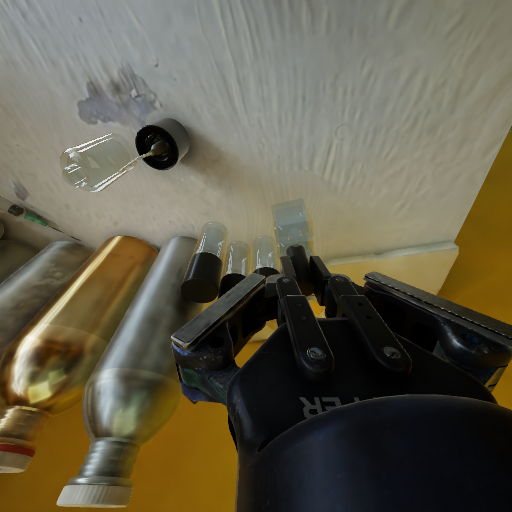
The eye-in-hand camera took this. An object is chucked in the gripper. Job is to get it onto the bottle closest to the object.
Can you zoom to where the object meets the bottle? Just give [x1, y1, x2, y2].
[240, 200, 340, 300]
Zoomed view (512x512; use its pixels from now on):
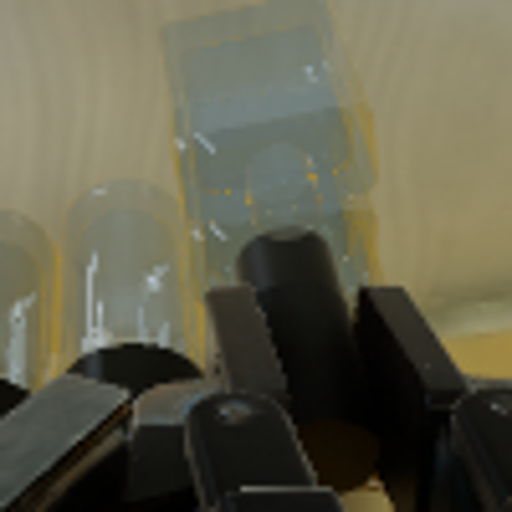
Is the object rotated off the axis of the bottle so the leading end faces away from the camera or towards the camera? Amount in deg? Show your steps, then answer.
Leading end at (290,325)
20 mm back along its center line: (309,422)
If it were straight, that would be at (310,415)
The difference has a component of 6.9 px away from the camera
At about 4.66 px/mm, that's 6.9 / 4.66 = 1.5 mm
Its tail end leans asin(1.5 / 20) = 4° that way, so its leading end points towards the camera
So: Towards, 4°
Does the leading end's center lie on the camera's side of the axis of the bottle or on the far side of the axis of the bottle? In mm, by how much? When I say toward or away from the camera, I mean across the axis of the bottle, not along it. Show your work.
Leading end at (290,325), bottle at (286,211)
Gap along the axis ≈ 21.8 mm
Pushed straight on, it lands at (273,243)
Its miss has a component of 28.0 px away from the camera
Scale that way ≈ 4.56 px/mm
Offset = 28.0 / 4.56 = 6.1 mm
So: Far side, 6.1 mm
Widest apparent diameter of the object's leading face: 121 px
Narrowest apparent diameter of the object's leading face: 81 px
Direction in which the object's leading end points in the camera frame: [-0.01, -0.69, 0.72]
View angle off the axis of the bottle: 37°
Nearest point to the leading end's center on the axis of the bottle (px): (306,292)
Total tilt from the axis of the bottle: 4°
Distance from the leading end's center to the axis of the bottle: 7.1 mm
